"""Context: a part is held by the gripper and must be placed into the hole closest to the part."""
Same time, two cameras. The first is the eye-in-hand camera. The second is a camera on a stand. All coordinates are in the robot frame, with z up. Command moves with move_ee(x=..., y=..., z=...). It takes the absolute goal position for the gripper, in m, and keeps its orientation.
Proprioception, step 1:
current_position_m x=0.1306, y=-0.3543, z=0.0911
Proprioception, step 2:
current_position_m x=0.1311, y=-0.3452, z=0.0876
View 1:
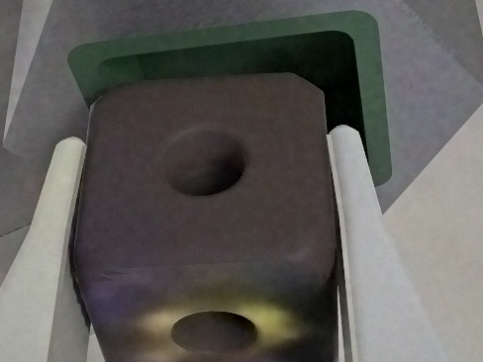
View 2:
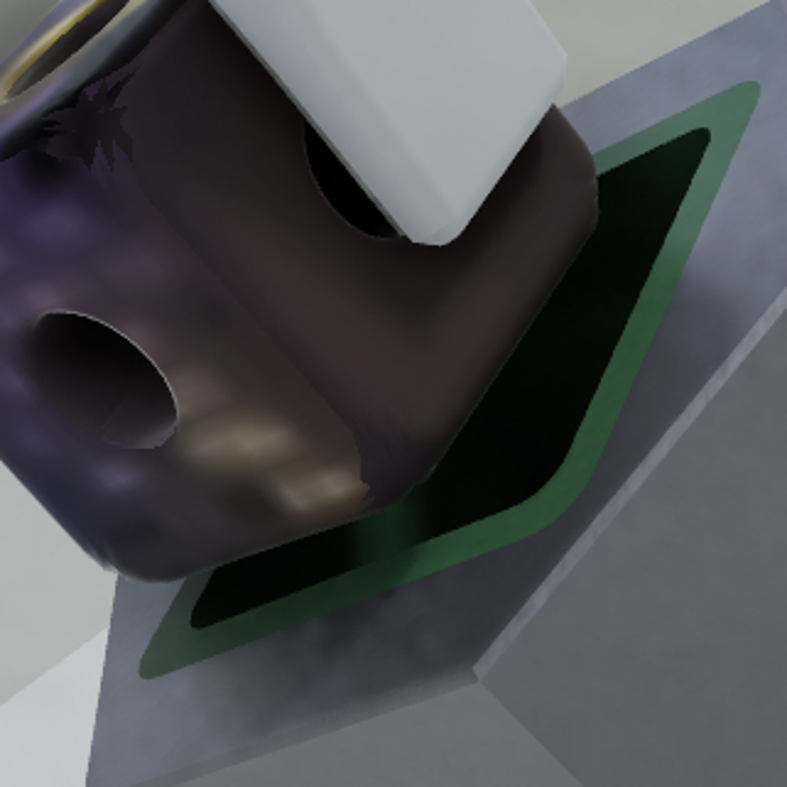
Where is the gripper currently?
x=0.1311, y=-0.3452, z=0.0876

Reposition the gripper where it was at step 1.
move_ee(x=0.1306, y=-0.3543, z=0.0911)
